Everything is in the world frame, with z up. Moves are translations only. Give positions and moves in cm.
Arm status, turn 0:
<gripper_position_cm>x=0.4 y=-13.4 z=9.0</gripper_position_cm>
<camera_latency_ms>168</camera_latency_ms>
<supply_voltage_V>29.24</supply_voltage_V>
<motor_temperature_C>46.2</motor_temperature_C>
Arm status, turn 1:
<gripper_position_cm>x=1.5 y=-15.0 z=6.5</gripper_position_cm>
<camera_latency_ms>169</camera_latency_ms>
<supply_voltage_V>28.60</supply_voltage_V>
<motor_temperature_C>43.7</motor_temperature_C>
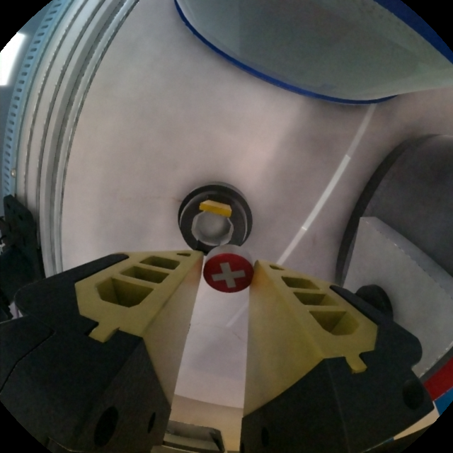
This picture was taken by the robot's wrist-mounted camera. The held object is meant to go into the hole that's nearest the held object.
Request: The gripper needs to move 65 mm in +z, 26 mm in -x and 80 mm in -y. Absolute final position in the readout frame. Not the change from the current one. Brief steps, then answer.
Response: Now at x=1.5 y=-15.0 z=6.5
Move by x=-2.6 y=-8.0 z=6.5
x: 1.5 - 2.6 = -1.1
y: -15.0 - 8.0 = -23.0
z: 6.5 + 6.5 = 13.0
So: x=-1.1 y=-23.0 z=13.0

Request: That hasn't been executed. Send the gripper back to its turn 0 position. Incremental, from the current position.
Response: x=-1.1 y=1.6 z=2.5
